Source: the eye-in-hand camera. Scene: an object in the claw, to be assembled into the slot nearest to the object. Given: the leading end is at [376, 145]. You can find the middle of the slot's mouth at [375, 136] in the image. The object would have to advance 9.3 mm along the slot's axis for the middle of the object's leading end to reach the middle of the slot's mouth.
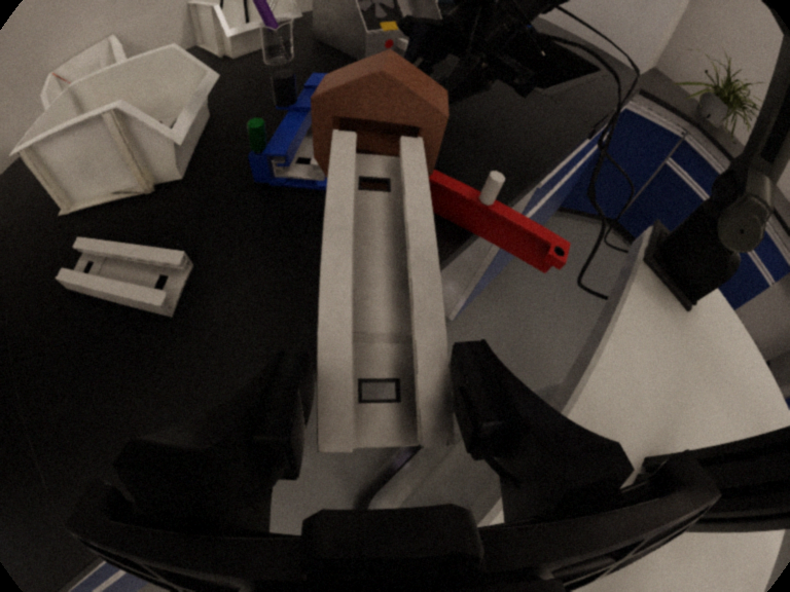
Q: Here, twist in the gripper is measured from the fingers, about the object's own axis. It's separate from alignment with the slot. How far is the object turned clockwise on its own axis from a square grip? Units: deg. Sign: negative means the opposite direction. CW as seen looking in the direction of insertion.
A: 9
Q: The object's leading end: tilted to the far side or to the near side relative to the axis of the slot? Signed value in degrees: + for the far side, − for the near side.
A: -4
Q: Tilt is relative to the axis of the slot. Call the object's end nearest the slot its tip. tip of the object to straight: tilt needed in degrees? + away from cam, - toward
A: +4°
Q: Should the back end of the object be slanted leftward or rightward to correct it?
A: It should be slanted leftward.
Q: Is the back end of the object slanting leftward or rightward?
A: It slants rightward.
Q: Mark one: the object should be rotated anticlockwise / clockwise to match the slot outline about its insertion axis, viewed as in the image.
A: anticlockwise
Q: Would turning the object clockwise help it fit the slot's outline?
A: No.
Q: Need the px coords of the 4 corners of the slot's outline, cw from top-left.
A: [332, 115], [422, 127], [415, 157], [332, 146]
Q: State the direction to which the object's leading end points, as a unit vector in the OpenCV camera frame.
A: [-0.04, -0.93, 0.37]
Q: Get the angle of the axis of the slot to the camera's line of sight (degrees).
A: 35°
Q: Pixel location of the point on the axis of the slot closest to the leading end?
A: [373, 145]
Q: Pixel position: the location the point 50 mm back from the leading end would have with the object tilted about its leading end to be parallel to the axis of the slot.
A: [361, 209]
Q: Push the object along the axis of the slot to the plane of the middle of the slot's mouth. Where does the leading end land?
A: [378, 136]
